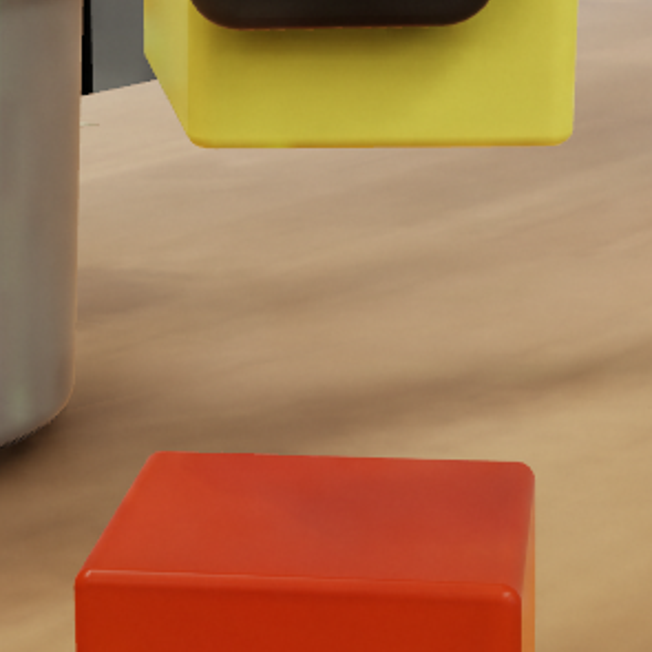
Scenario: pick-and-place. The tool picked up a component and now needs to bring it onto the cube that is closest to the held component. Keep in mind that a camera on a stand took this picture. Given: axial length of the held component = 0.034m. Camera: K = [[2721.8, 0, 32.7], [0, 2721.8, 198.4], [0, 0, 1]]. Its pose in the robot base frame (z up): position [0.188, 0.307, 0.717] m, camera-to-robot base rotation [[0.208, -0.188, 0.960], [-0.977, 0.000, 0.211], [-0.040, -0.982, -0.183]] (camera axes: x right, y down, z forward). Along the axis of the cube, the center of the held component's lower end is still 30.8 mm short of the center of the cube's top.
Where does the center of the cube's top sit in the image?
(315, 510)
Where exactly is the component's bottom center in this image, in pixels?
(344, 103)
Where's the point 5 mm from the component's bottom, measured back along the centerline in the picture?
(346, 41)
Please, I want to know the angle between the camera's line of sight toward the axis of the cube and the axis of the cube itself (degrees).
73°
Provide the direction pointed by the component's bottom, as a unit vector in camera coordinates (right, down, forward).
[0.01, 0.95, 0.30]
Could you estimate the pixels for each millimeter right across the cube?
12.9
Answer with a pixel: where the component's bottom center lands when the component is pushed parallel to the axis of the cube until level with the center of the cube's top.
(351, 480)
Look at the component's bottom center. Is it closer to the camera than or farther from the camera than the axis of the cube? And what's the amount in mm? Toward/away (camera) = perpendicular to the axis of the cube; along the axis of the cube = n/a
Farther, 7.9 mm
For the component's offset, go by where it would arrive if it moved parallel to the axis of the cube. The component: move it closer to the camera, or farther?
Closer
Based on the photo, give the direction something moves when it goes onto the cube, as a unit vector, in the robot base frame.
[0.00, 0.00, -1.00]
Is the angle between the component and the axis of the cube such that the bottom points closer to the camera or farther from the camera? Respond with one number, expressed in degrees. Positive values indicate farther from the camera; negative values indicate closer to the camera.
+7
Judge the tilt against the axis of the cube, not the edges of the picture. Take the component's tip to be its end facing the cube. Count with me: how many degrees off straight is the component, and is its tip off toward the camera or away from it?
7 degrees, away from the camera.
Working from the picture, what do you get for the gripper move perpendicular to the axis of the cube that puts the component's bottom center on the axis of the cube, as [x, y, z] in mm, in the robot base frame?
[-8.1, 2.0, 0.0]
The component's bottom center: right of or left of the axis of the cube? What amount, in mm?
Right, 2.9 mm
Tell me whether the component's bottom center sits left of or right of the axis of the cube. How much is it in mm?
Right, 2.9 mm
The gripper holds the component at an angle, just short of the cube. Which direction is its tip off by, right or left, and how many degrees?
Left, 2 degrees
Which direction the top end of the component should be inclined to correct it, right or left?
It should be inclined to the left.
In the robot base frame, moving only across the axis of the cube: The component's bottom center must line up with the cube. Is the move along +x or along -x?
-x
